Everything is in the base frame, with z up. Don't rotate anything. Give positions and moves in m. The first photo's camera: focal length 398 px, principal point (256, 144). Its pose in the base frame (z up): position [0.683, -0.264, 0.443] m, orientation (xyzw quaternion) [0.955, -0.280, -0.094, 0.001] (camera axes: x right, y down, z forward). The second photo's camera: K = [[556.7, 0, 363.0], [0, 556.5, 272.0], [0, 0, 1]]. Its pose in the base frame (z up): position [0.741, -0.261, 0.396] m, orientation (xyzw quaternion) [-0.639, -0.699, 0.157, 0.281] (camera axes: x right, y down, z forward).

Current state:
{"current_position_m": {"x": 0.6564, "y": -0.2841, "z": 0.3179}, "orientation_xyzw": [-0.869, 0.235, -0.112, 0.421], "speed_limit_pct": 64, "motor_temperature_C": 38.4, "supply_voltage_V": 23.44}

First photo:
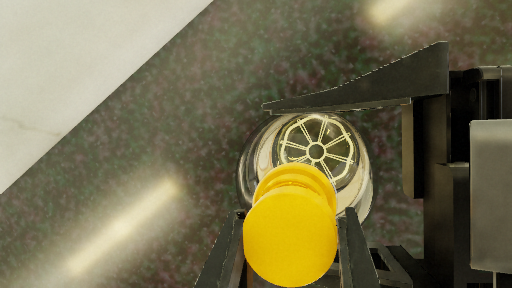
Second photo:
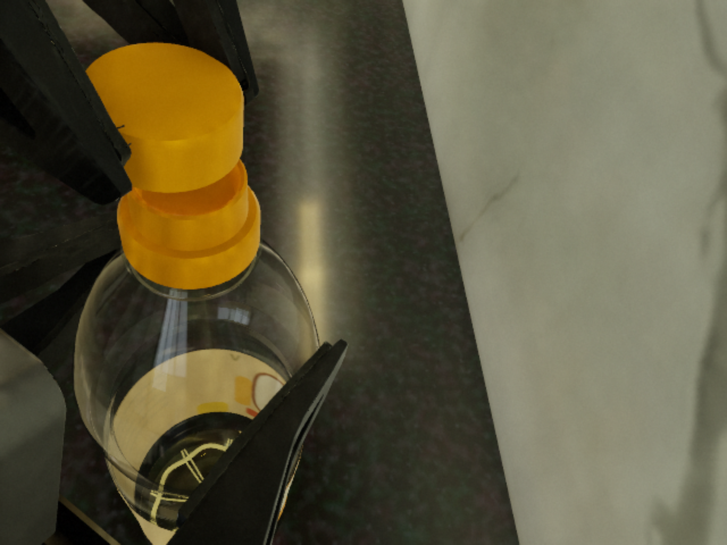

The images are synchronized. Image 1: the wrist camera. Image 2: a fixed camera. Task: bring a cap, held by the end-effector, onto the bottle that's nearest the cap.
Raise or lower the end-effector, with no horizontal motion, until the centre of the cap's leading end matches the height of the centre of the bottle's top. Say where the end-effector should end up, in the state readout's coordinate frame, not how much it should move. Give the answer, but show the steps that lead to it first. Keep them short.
Now at {"x": 0.6564, "y": -0.2841, "z": 0.3179}
Move by {"x": 0.0000, "y": 0.0000, "z": -0.0081}
x: 0.6564 + 0.0000 = 0.6564
y: -0.2841 + 0.0000 = -0.2841
z: 0.3179 - 0.0081 = 0.3098
Answer: {"x": 0.6564, "y": -0.2841, "z": 0.3098}
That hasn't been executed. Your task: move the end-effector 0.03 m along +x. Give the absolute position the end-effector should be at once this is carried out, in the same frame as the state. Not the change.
{"x": 0.6864, "y": -0.2841, "z": 0.3179}
